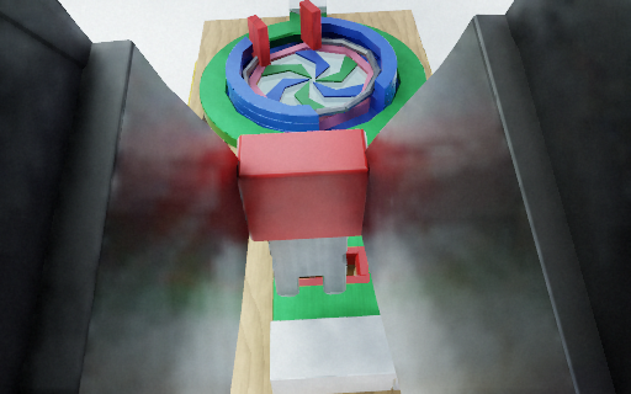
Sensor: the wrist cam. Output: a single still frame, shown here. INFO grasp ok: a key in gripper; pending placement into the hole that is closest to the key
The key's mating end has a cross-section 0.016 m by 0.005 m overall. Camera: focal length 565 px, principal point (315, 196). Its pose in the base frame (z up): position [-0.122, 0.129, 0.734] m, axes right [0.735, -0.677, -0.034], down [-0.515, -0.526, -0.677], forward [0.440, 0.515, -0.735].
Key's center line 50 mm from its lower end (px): (302, 158)
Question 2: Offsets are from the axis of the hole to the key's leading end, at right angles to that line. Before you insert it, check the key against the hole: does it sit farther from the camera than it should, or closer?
Closer
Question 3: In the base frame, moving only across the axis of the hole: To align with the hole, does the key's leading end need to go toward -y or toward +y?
+y
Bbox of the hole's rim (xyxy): [292, 254, 358, 278]
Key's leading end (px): (311, 291)
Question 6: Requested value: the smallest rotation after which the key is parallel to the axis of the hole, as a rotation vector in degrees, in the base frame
[-5, 4, 0]
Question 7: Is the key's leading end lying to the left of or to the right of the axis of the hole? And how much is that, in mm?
Left, 3.8 mm
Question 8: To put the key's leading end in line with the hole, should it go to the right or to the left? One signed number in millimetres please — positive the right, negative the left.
3.8
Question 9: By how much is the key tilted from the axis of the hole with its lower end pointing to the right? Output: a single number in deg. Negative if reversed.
0
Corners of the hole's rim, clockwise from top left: (292, 258), (356, 254), (358, 274), (292, 278)
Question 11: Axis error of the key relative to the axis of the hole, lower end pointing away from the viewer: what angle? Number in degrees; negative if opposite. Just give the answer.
7
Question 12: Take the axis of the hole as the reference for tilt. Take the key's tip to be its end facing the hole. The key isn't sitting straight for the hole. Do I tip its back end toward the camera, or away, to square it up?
Away
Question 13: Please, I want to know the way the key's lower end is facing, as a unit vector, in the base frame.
[0.07, 0.10, -0.99]
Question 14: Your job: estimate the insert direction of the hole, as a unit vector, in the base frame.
[0.00, 0.00, -1.00]
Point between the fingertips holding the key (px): (302, 151)
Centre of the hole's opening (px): (325, 266)
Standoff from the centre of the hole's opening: 8.8 mm
